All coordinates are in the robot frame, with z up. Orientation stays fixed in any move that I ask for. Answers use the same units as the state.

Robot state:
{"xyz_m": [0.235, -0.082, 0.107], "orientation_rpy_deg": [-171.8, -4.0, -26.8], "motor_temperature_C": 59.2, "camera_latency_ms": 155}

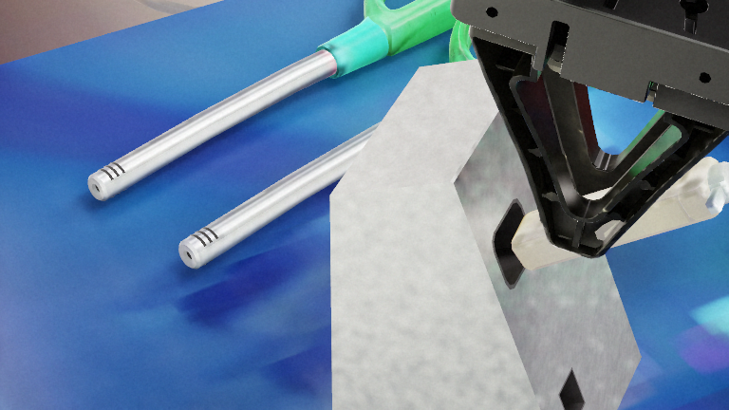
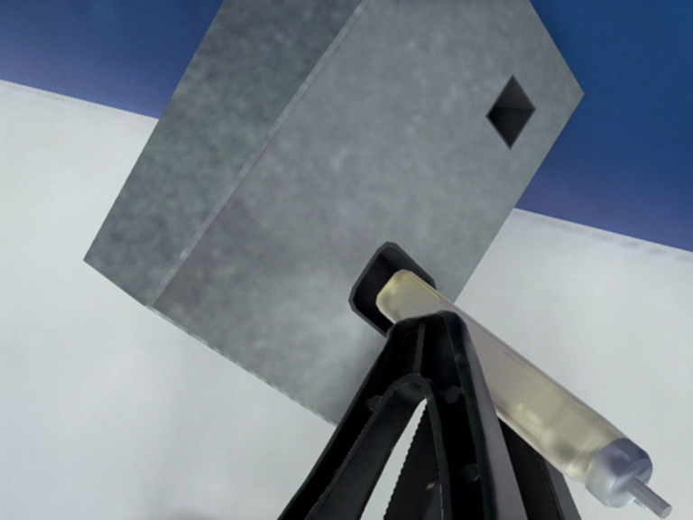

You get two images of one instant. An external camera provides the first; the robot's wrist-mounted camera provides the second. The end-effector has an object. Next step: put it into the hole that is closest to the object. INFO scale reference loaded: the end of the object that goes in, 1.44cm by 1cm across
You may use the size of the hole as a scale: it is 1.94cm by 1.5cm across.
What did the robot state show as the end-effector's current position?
[0.235, -0.082, 0.107]
